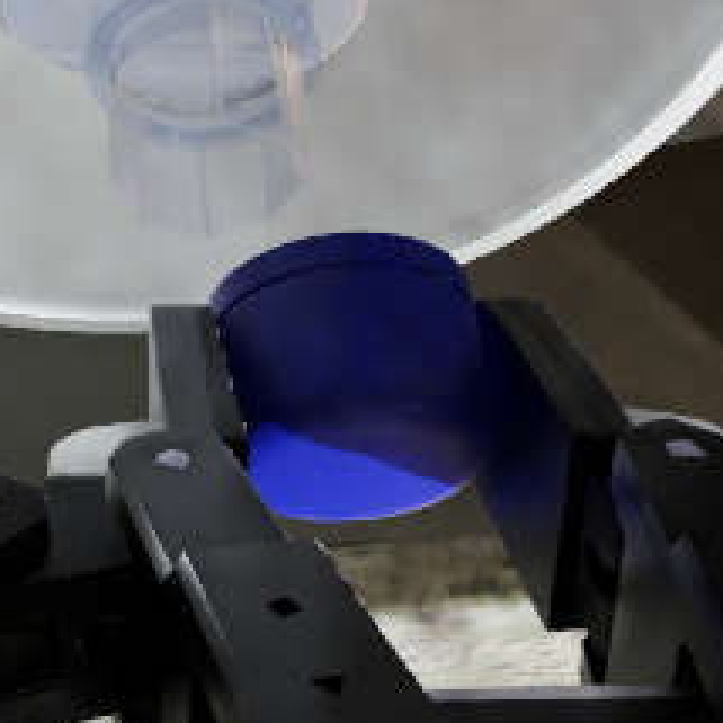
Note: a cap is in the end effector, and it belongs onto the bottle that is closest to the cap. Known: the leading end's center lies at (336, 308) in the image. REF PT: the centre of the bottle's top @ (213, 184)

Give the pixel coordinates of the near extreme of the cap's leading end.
(332, 233)

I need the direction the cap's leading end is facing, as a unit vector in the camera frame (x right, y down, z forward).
[-0.03, -0.83, 0.56]

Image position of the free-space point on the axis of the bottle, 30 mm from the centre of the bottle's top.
(230, 388)

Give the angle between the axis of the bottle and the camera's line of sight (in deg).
53.0

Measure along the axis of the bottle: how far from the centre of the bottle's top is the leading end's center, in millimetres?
19.9 mm

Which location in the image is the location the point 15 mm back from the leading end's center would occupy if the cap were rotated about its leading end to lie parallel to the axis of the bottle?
(351, 419)

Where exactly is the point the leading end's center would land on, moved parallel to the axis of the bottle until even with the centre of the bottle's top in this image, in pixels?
(318, 177)

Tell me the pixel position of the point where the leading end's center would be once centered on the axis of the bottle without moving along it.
(224, 315)

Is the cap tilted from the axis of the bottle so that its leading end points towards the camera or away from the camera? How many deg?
0.6° away

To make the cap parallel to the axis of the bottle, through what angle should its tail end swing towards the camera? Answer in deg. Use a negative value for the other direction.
-0.6

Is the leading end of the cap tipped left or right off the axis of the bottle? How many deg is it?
0.5° left

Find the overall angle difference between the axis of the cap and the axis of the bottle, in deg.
0.8
